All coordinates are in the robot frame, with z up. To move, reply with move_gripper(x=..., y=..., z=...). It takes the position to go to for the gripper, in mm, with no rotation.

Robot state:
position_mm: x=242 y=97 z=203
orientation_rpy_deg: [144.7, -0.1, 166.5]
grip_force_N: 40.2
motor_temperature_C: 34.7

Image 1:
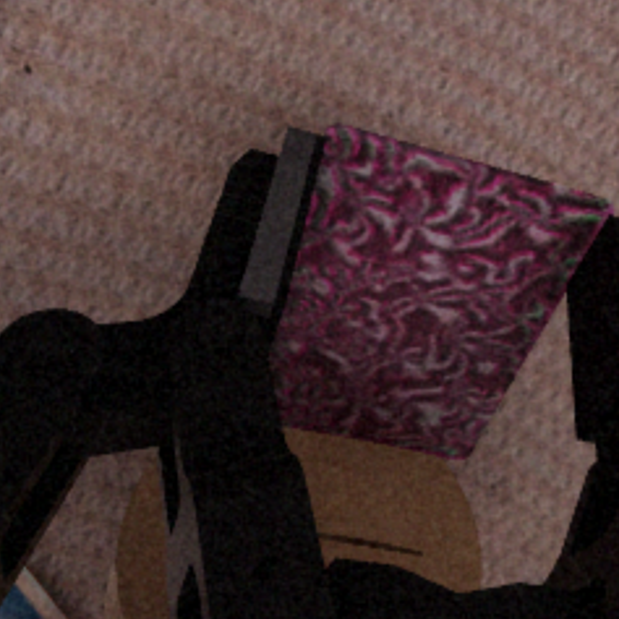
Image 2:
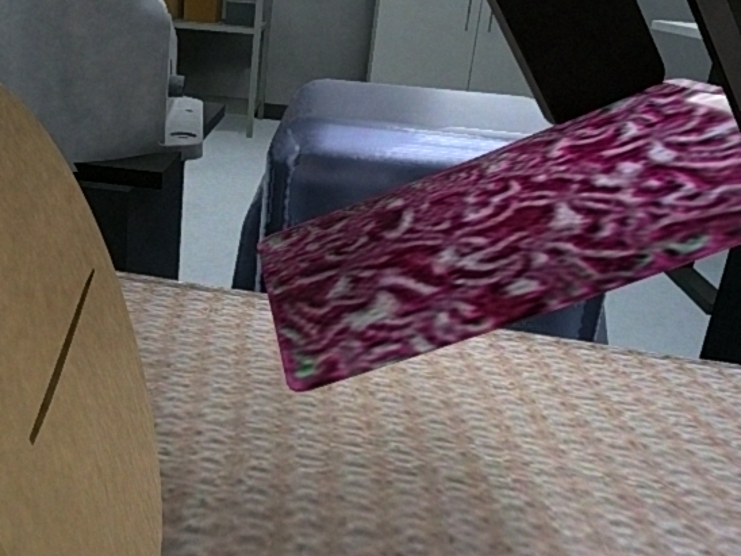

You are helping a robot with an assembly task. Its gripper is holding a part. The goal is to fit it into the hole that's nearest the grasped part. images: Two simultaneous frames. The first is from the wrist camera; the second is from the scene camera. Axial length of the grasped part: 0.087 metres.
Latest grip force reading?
40.2 N
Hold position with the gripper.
move_gripper(x=242, y=97, z=203)
